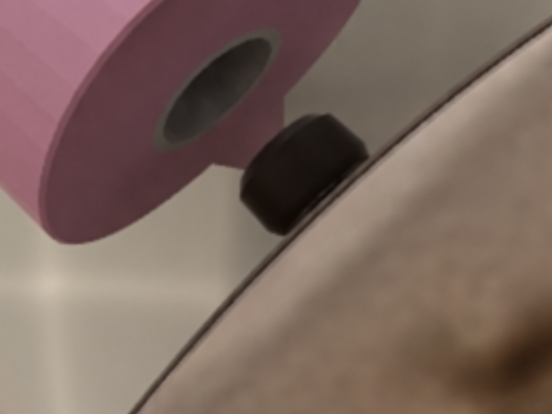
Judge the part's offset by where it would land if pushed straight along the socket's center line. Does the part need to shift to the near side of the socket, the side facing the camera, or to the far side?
near
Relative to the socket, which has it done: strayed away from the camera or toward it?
away
